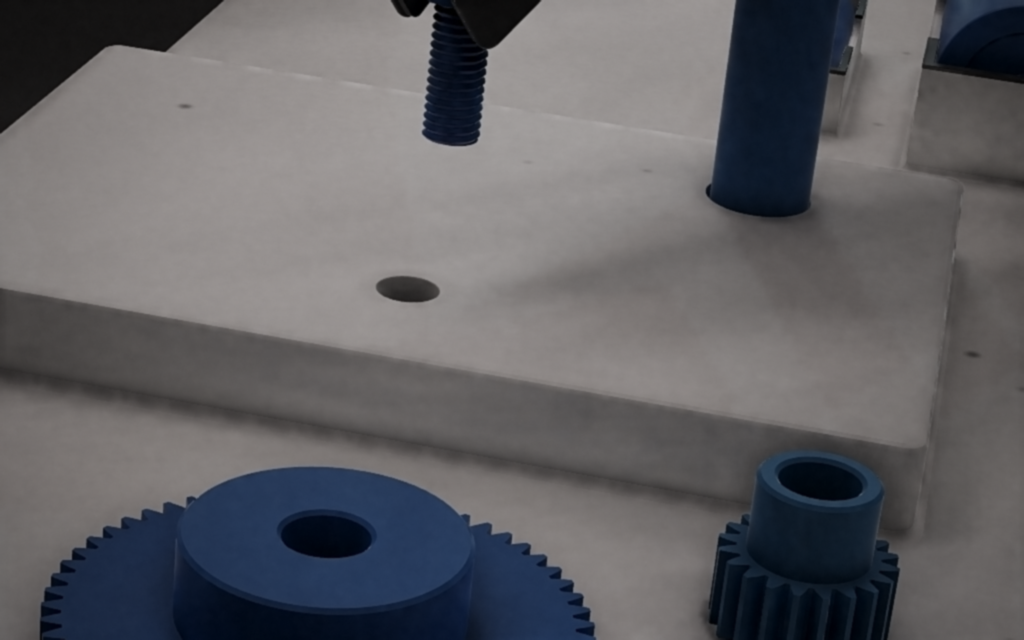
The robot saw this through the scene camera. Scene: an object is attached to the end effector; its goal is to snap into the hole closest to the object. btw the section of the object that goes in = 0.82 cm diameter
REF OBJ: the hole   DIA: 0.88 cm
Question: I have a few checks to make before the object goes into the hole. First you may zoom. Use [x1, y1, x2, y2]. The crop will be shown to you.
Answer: [230, 10, 720, 500]
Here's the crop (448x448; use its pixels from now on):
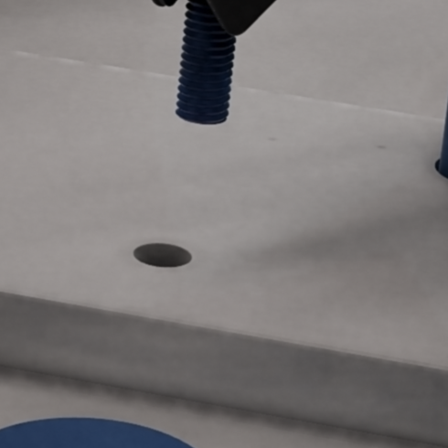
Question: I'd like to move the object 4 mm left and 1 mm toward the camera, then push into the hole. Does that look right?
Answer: Yes. It's already straight, so go ahead.
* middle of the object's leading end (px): [201, 116]
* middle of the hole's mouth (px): [162, 254]
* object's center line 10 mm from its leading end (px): [207, 54]
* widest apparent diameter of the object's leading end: 53 px
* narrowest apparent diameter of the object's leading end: 18 px
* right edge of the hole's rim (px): [191, 257]
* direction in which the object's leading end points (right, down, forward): [-0.10, 0.91, 0.41]
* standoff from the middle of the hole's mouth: 23 mm
